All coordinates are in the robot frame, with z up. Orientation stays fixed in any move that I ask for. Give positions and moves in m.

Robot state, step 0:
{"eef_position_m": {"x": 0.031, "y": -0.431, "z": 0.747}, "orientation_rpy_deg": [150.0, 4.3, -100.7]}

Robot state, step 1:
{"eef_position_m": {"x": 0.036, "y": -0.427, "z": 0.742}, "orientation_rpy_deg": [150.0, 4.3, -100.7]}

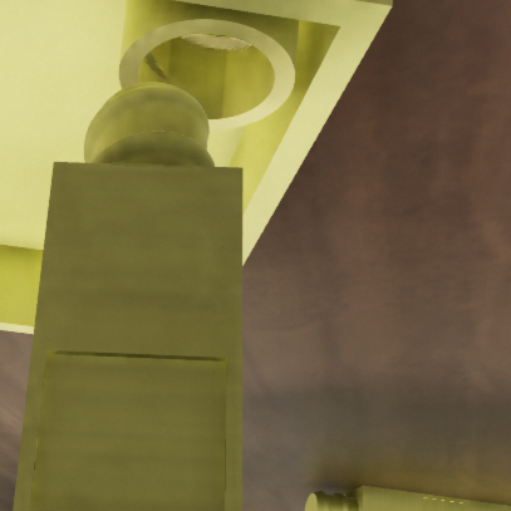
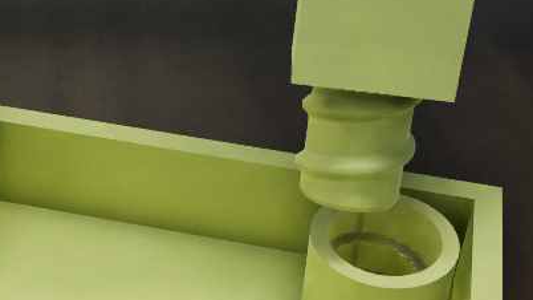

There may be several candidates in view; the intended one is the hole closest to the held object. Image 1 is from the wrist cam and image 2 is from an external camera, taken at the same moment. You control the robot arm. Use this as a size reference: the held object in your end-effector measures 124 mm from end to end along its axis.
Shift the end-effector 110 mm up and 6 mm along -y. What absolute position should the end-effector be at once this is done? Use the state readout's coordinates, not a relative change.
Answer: {"x": 0.036, "y": -0.433, "z": 0.852}
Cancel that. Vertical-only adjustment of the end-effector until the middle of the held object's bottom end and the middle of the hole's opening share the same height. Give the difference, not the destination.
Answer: {"x": 0.000, "y": 0.000, "z": -0.010}
